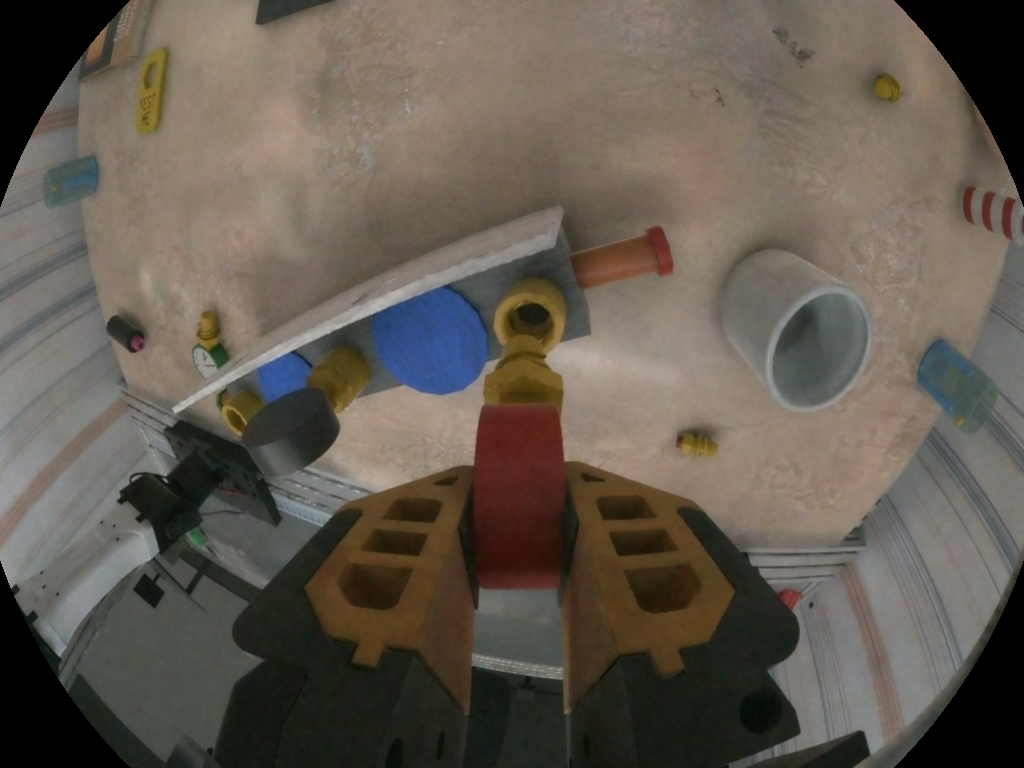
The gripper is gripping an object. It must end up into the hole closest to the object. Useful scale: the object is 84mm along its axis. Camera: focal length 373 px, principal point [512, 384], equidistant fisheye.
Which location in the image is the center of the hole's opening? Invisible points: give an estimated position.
[528, 326]
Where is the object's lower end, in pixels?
[523, 348]
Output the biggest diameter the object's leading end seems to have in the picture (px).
40 px
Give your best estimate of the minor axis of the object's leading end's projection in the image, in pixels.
31 px
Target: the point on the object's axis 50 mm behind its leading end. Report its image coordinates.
[523, 464]
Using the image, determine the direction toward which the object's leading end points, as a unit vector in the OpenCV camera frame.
[0.02, -0.69, 0.72]
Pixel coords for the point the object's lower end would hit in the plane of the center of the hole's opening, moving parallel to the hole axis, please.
[529, 326]
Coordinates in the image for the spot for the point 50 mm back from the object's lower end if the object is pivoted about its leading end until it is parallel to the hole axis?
[497, 437]
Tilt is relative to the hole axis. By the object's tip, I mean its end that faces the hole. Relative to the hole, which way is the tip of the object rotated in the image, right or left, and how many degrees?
Left, 10 degrees
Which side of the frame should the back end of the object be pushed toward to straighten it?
Left
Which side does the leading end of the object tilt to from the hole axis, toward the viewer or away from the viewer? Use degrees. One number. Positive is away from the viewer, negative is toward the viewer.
-10
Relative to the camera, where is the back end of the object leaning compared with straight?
Away from the camera
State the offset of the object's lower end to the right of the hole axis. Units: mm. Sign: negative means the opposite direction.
1
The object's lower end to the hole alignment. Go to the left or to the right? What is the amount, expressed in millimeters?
left, 1 mm
